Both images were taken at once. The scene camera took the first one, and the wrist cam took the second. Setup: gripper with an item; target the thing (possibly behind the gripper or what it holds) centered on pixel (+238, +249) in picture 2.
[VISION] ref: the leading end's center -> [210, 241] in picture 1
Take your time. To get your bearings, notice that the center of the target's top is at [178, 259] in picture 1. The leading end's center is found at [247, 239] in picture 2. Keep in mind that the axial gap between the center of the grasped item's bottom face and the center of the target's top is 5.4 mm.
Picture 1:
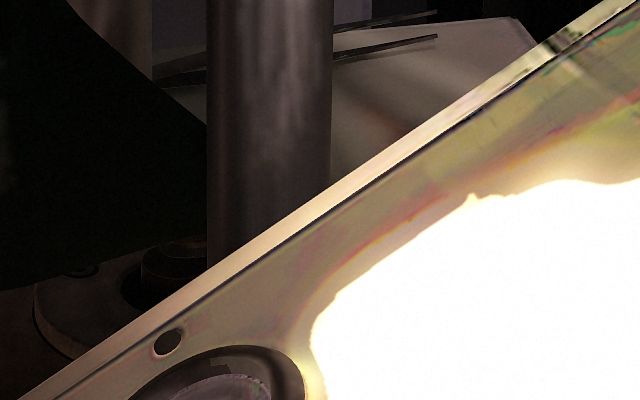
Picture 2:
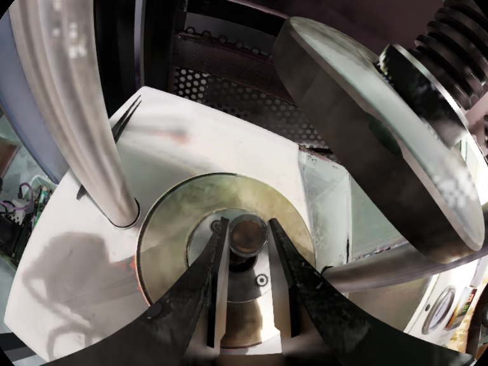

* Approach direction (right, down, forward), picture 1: [-0.02, 0.88, 0.47]
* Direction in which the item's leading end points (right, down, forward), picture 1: [0.18, 0.95, 0.26]
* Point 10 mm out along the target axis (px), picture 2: [242, 246]
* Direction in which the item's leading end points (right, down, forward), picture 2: [-0.01, 0.45, 0.89]
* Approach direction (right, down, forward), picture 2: [-0.29, 0.49, 0.82]
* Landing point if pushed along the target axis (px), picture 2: [244, 240]
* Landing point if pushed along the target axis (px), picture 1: [210, 261]

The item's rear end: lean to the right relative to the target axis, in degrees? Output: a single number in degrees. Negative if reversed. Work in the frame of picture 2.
-16

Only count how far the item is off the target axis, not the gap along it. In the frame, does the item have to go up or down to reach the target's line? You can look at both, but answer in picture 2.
It has to go down in the frame.

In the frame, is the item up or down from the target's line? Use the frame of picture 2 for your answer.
It's up from the line in the frame.

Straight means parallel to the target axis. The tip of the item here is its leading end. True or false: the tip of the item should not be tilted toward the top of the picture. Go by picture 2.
True

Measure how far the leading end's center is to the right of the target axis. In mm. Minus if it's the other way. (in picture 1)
7.6
